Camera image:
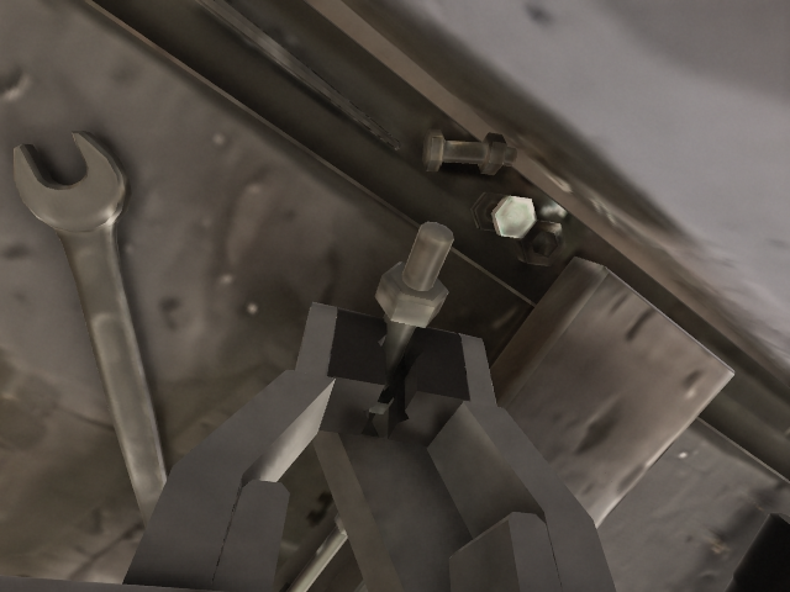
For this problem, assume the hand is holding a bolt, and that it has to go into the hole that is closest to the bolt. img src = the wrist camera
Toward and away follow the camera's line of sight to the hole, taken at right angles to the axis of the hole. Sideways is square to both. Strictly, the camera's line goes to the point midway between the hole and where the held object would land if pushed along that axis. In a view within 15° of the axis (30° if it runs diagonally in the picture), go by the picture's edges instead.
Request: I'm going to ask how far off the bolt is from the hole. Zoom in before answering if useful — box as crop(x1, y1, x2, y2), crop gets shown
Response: crop(240, 140, 550, 450)
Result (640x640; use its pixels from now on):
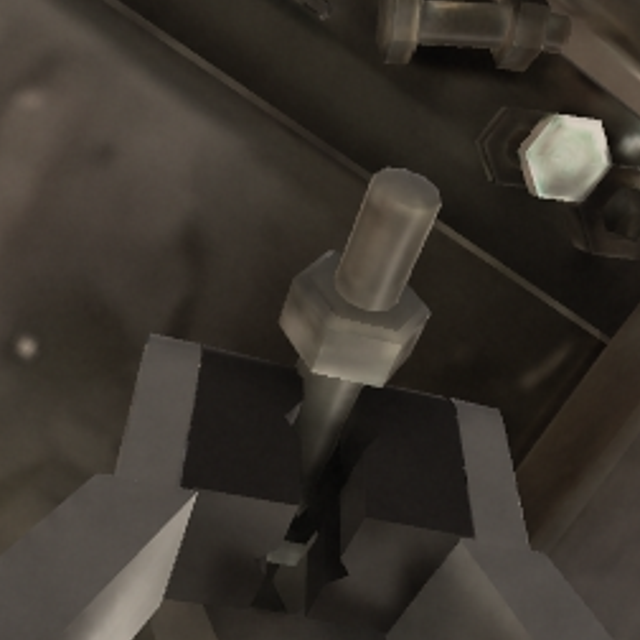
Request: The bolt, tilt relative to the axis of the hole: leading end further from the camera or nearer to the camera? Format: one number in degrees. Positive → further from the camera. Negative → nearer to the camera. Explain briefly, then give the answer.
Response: If it were straight, the bolt would be seen about 34° from end-on
It's seen about 38° from end-on
Its rear end leans 38 - 34 = 4° further from the camera, so its leading end points nearer to the camera
Answer: -4
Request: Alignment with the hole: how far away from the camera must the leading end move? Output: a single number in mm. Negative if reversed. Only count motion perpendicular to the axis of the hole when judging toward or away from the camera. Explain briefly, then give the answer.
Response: Leading end at [267, 522], hole at [270, 563]
Gap along the axis ≈ 7.1 mm
Pushed straight in, it lands at [253, 554]
Its miss has a component of 0.6 px further from the camera
Scale that way ≈ 7.62 px/mm
Offset = 0.6 / 7.62 = 0.1 mm
Answer: -0.1
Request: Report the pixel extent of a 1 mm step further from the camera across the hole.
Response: 7.6
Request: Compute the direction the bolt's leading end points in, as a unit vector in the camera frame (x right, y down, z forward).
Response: [-0.29, 0.74, 0.61]
